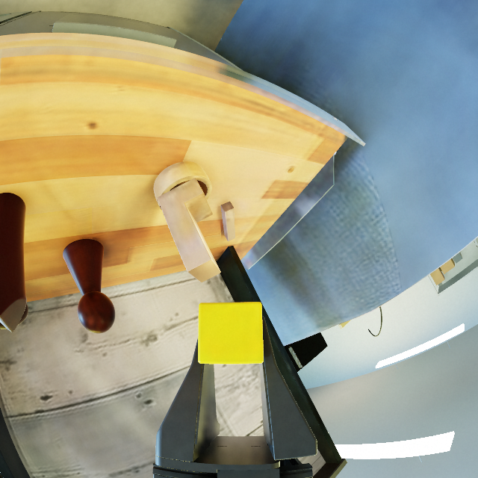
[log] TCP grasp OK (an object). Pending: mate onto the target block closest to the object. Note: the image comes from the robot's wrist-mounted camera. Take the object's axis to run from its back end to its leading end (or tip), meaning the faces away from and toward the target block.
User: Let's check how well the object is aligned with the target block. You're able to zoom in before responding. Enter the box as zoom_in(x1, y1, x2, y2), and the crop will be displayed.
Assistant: zoom_in(180, 220, 350, 390)
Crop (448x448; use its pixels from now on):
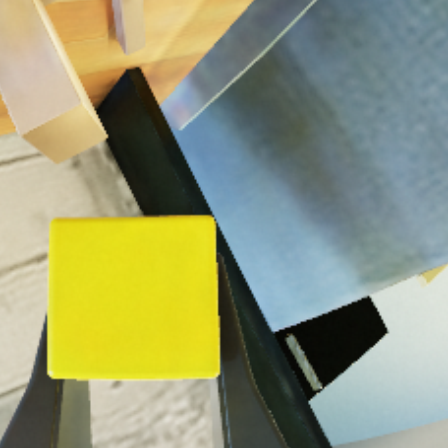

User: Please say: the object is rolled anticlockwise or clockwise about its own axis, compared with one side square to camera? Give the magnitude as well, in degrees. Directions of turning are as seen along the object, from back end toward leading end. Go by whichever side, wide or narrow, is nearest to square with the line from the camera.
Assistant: 4° anticlockwise

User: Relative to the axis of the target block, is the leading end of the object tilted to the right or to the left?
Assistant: Right

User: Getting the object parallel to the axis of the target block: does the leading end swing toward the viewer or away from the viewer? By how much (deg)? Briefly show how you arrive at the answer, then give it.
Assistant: If it were straight, the object would be seen about 82° from end-on
It's seen about 82° from end-on
Its back end leans 82 - 82 = 0°
Answer: 0°

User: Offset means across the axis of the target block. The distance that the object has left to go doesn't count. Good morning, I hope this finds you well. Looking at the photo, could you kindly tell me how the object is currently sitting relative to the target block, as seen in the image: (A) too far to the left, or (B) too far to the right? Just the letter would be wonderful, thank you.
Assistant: B

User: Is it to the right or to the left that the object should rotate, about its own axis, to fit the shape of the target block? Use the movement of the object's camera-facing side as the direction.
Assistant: Left

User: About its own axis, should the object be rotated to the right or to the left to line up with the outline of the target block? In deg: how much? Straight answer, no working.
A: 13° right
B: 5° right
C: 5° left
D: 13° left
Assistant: C
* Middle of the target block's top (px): (69, 137)
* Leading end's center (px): (141, 239)
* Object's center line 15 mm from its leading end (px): (142, 308)
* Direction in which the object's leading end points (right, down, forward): [-0.02, -0.90, 0.43]
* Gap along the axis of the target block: 28.4 mm
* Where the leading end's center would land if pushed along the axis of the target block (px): (86, 129)
